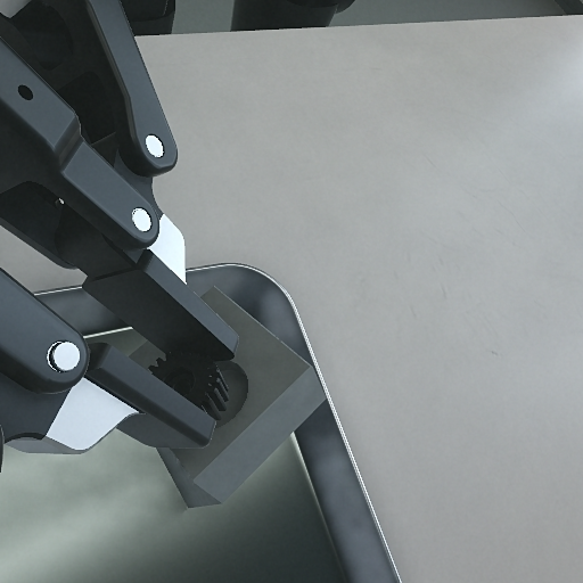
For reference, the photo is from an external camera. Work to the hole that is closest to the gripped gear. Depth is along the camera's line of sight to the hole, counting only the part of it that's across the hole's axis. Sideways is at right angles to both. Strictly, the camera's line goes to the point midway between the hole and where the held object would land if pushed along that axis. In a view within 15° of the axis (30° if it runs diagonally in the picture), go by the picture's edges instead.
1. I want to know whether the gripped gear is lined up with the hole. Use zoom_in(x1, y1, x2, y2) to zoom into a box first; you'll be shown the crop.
zoom_in(130, 310, 320, 500)
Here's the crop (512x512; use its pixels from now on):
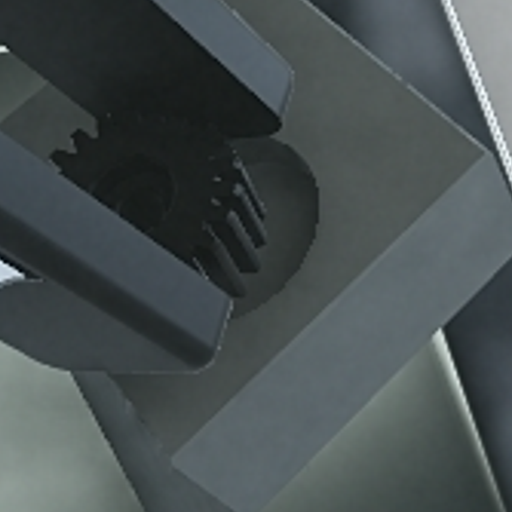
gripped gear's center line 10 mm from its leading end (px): [135, 205]
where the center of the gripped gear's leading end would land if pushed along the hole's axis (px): [199, 283]
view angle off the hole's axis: 37 degrees
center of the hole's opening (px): [220, 224]
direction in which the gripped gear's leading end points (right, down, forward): [0.12, 0.62, 0.77]
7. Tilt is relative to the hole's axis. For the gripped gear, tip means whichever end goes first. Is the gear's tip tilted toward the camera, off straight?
No.
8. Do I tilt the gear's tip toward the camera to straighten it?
Yes.
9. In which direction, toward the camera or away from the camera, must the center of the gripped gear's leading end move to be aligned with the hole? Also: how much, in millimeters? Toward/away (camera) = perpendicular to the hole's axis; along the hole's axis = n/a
3.9 mm away
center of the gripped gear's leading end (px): [166, 249]
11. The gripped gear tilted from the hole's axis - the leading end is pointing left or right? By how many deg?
5 degrees left
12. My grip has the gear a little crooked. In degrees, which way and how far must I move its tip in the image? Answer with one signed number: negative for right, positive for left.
-5°
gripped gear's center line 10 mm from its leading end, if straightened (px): [123, 204]
